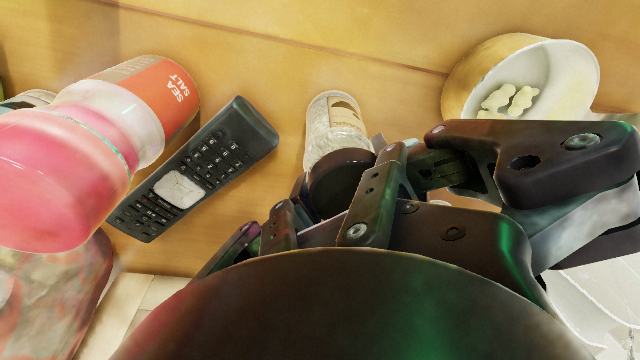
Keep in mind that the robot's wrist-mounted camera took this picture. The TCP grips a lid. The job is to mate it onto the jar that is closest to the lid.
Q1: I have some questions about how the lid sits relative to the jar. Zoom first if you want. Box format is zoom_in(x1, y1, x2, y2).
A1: zoom_in(290, 100, 420, 230)
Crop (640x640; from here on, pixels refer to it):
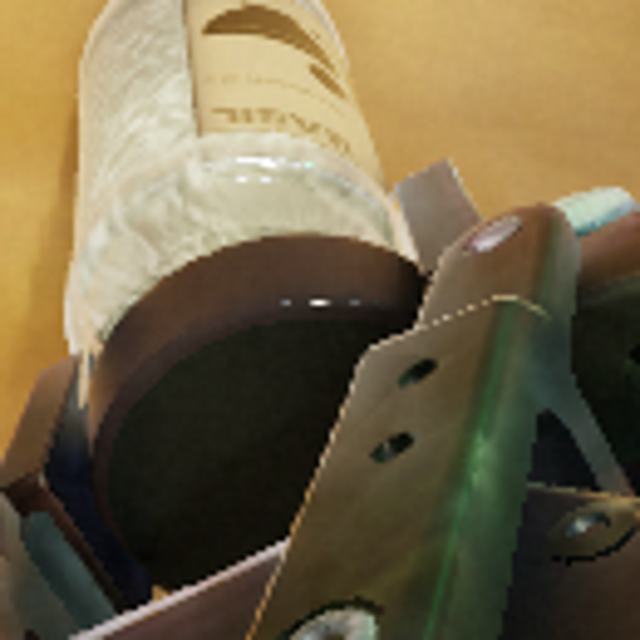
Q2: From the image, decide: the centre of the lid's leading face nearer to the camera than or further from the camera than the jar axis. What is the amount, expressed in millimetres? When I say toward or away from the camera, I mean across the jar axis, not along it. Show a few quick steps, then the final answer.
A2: Leading end at (285, 403), jar at (245, 324)
Gap along the axis ≈ 15.7 mm
Pushed straight on, it lands at (271, 325)
Its miss has a component of 4.8 px further from the camera
Scale that way ≈ 6.71 px/mm
Offset = 4.8 / 6.71 = 0.7 mm
Final answer: Further, 0.7 mm
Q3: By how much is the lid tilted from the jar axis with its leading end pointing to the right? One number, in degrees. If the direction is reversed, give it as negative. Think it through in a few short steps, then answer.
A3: Leading end at (285, 403)
10 mm back along its center line: (297, 460)
If it were straight, that would be at (294, 460)
The difference has a component of 2.6 px to the right
At about 9.4 px/mm, that's 2.6 / 9.4 = 0.3 mm
Its tail end leans asin(0.3 / 10) = 2° that way, so its leading end points to the left
Final answer: -2
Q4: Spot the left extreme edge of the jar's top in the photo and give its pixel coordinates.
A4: (69, 352)
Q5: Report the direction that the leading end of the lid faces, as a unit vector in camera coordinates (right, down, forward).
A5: [-0.05, -0.61, 0.79]
